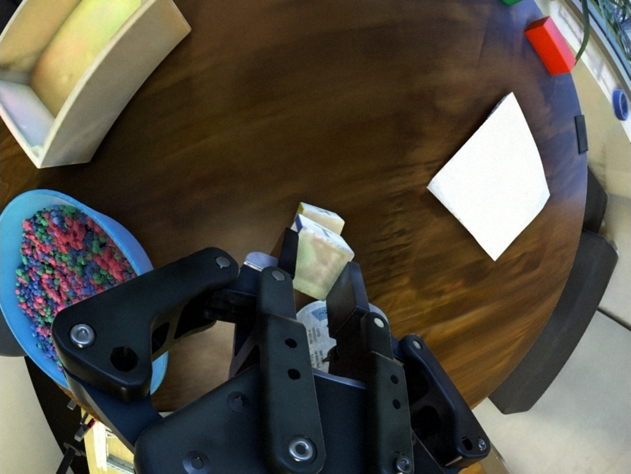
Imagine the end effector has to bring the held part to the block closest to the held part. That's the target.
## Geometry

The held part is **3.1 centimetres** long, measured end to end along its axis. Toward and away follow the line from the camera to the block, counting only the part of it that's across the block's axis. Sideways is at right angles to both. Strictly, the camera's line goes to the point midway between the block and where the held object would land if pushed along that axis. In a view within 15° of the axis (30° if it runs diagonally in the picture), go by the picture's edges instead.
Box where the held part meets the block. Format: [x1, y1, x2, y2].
[240, 170, 380, 310]
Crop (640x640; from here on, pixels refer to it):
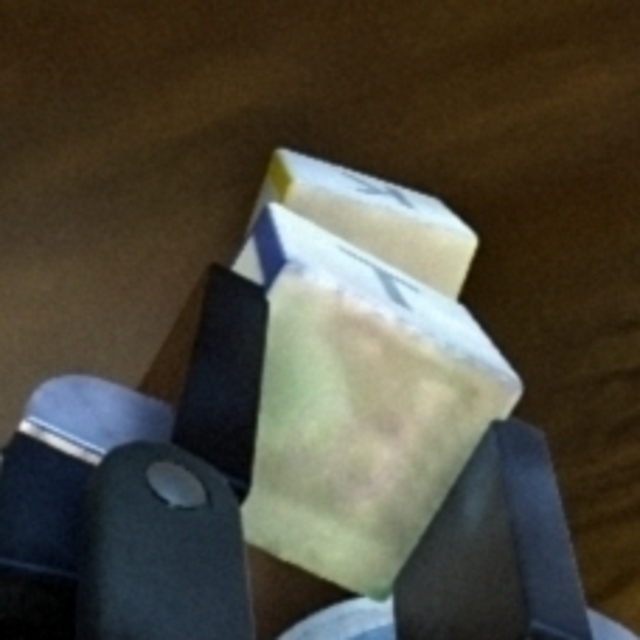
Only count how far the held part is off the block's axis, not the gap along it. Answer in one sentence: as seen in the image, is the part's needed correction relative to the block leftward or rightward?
Its needed correction is rightward.
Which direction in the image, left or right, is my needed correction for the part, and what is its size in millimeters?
Right, 8.4 mm
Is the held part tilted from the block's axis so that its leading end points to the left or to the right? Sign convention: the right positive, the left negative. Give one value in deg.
0
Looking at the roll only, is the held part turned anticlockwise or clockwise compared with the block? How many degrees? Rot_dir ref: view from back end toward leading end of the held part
Clockwise, 11 degrees
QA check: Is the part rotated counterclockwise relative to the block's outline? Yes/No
No
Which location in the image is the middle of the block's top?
(354, 301)
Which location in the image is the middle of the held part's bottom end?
(310, 352)
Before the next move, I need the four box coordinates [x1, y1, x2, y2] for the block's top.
[226, 174, 482, 420]
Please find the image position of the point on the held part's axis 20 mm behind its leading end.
(329, 406)
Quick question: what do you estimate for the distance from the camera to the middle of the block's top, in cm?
18.7 cm
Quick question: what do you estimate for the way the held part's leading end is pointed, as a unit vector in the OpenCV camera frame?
[-0.13, -0.27, 0.95]
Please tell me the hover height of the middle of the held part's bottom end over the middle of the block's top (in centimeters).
2.19 cm
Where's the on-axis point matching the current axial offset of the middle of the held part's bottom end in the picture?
(380, 347)
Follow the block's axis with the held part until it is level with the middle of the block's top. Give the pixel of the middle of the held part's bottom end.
(292, 306)
